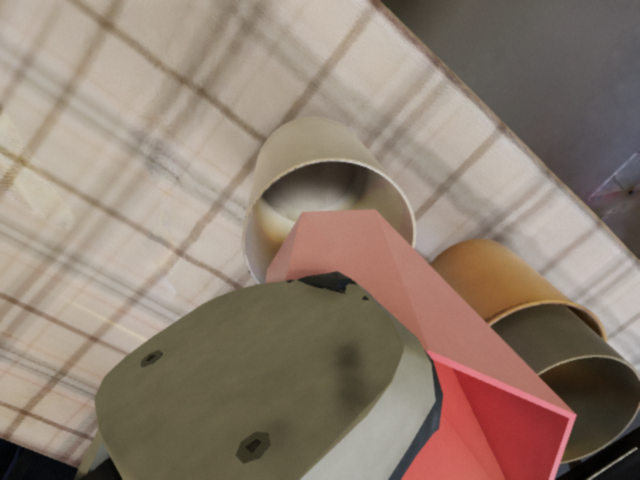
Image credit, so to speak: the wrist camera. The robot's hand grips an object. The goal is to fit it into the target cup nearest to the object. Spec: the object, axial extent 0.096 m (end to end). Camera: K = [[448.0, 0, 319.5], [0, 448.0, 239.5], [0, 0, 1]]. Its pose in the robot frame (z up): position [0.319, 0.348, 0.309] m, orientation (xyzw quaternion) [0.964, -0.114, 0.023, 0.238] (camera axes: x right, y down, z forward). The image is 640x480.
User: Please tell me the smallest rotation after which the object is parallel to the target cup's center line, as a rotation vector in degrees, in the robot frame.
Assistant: [1, -1, 0]
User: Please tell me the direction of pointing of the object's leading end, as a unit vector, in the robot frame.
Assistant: [-0.02, -0.02, -1.00]
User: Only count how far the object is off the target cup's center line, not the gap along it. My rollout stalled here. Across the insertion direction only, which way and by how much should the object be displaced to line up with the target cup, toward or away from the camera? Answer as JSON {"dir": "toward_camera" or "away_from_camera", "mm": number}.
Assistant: {"dir": "toward_camera", "mm": 3.9}
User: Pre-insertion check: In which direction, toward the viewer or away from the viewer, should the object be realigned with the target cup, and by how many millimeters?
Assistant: Toward the viewer, 3.9 mm
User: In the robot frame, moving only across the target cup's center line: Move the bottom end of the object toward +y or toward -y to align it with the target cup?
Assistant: +y
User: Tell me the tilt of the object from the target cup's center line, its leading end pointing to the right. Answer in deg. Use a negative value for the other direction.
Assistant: -1
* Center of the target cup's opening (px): [330, 242]
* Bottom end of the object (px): [337, 266]
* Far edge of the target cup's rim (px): [347, 309]
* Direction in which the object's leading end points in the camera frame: [-0.12, -0.43, 0.90]
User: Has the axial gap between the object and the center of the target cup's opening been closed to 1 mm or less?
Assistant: No
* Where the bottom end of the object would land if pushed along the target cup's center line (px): [332, 250]
